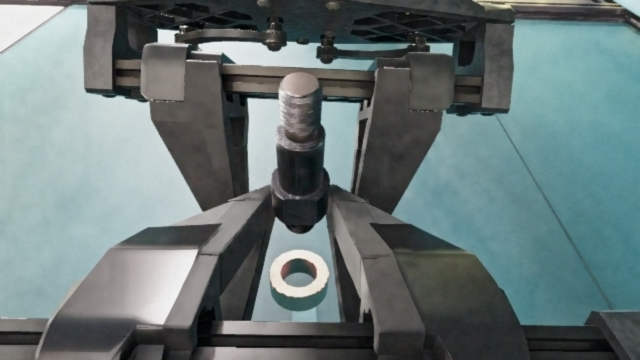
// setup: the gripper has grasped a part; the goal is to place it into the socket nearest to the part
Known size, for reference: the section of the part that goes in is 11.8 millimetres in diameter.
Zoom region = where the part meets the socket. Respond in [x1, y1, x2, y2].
[190, 60, 450, 320]
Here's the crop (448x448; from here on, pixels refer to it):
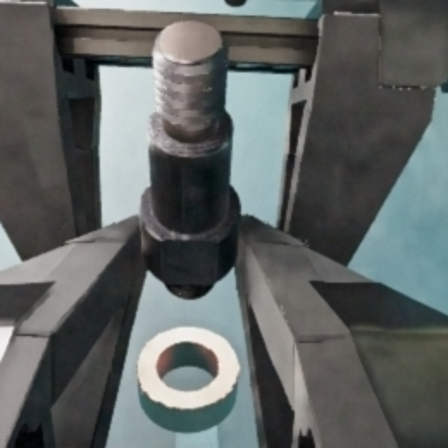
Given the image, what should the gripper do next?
Swing the part's back end 11° to the far side, pivoting on its bottom. Shift the part 1.6 mm to the near side. Then slide it straight in.
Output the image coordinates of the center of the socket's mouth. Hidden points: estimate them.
x=187, y=365
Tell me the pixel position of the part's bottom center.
x=188, y=280
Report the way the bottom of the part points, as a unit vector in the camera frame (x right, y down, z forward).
[-0.04, 0.63, 0.77]
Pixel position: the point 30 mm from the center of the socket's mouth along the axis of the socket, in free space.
x=187, y=279
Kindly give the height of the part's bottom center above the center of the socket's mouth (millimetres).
28.0 mm
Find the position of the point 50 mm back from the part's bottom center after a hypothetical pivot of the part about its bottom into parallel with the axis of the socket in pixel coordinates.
x=188, y=84
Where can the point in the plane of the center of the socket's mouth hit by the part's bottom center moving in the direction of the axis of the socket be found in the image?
x=189, y=360
